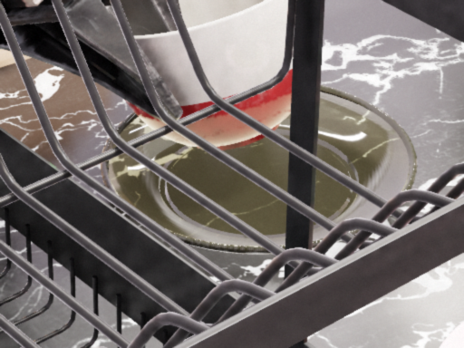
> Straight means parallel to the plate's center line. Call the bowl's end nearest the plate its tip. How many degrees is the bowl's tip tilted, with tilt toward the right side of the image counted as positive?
15°
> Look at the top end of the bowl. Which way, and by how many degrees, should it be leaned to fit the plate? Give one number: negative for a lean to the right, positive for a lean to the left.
-15°
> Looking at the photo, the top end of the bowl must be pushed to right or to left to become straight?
right
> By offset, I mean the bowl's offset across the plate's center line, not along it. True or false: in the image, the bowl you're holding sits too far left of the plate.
True
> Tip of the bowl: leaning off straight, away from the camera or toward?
Toward
